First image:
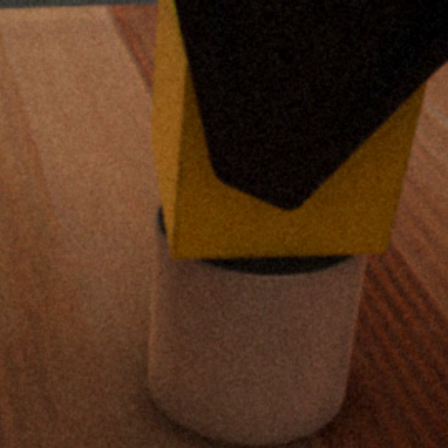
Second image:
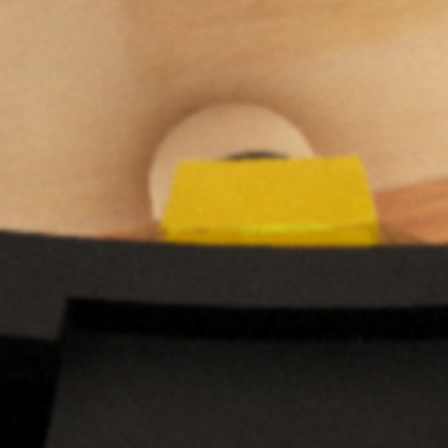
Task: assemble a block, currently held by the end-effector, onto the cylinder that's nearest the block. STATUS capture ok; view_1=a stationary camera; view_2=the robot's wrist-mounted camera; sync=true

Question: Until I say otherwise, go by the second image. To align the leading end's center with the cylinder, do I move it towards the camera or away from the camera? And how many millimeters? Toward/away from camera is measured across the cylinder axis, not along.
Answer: Towards, 1 mm
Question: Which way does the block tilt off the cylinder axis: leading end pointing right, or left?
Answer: Right
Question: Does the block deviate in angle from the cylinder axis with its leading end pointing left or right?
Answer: Right
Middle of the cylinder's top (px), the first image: (262, 219)
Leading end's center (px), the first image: (262, 195)
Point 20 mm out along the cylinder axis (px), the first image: (275, 86)
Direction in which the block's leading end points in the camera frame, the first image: [-0.04, 0.71, 0.70]
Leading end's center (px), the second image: (271, 243)
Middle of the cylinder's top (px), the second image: (254, 237)
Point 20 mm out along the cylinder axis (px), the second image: (273, 287)
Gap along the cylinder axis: 3 mm
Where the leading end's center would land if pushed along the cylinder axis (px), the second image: (269, 237)
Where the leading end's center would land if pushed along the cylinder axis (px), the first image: (260, 211)
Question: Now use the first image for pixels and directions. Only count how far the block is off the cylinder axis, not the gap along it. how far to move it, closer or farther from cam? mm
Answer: closer, 2 mm
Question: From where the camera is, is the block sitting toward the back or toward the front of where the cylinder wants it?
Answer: back
